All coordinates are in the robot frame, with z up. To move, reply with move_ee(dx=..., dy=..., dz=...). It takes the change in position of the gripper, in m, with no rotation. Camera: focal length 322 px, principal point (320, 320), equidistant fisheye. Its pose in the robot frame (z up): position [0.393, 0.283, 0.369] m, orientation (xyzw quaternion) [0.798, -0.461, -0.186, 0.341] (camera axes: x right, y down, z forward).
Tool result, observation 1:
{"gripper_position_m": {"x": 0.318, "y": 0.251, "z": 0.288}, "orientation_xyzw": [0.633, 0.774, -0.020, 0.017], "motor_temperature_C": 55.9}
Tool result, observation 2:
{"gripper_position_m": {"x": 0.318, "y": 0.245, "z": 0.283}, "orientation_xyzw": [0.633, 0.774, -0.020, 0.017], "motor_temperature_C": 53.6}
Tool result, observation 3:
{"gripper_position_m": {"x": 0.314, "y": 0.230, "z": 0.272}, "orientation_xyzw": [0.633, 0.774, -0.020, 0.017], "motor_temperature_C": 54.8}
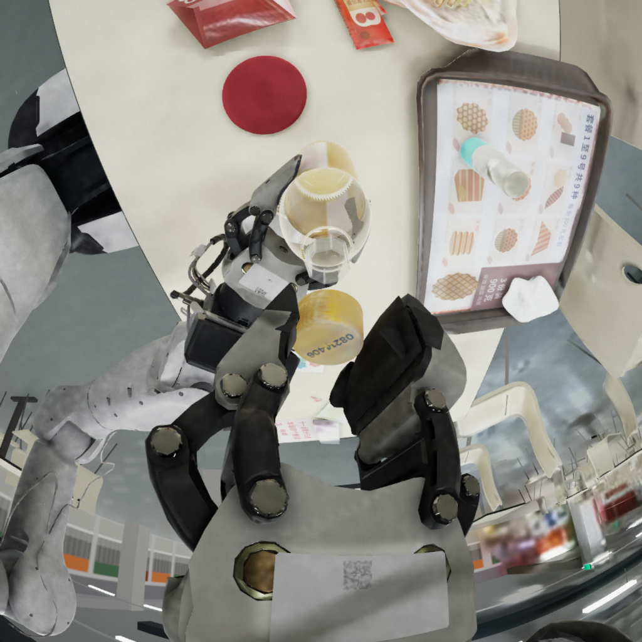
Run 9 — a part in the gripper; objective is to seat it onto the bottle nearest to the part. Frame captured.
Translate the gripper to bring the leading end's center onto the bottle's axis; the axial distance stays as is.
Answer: move_ee(dx=-0.002, dy=-0.002, dz=0.000)
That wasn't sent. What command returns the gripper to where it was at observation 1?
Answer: move_ee(dx=0.004, dy=0.021, dz=0.016)
